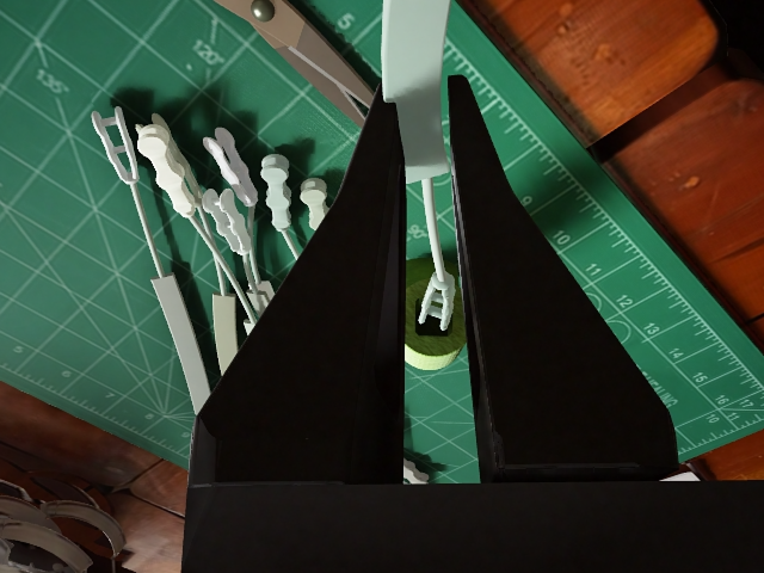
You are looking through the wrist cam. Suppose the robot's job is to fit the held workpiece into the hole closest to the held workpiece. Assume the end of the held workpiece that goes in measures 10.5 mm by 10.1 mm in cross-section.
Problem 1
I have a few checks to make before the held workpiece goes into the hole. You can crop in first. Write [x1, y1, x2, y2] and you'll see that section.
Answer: [370, 270, 490, 390]
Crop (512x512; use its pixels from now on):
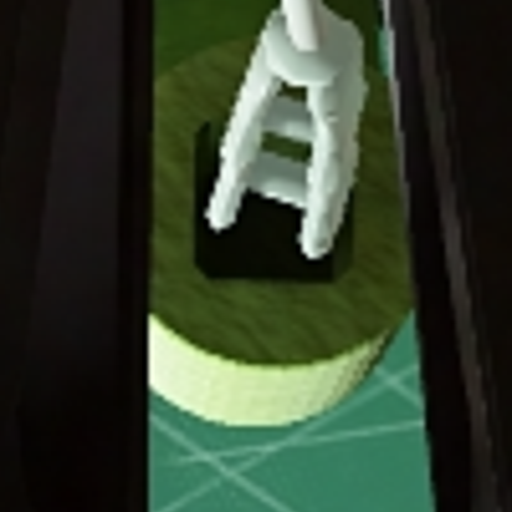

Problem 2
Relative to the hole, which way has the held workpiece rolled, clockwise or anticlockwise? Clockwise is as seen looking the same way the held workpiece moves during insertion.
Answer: Clockwise

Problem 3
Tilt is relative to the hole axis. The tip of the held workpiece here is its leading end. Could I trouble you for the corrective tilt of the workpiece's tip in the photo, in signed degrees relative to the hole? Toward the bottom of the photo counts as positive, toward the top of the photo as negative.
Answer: -8°

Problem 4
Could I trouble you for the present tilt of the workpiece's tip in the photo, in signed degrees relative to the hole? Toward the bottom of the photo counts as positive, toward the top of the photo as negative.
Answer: +8°

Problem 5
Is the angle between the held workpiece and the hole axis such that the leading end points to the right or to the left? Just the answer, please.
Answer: Left

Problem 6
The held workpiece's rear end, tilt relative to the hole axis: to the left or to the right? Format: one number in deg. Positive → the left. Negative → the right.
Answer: -3

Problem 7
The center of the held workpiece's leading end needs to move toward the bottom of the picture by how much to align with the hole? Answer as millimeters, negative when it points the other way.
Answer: -2.0
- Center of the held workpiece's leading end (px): (280, 199)
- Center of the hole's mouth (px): (274, 199)
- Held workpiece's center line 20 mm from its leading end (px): (308, 108)
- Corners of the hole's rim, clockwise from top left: (195, 117), (355, 121), (354, 283), (192, 279)
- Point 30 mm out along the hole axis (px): (297, 117)
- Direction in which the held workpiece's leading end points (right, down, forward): [-0.03, 0.37, 0.93]

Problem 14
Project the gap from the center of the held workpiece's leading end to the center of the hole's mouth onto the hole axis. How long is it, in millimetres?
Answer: Unclear when looking along the axis: probably 0 to 18 mm. A side view would help.
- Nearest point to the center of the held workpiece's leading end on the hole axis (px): (281, 175)
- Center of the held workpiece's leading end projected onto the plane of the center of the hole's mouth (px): (273, 223)
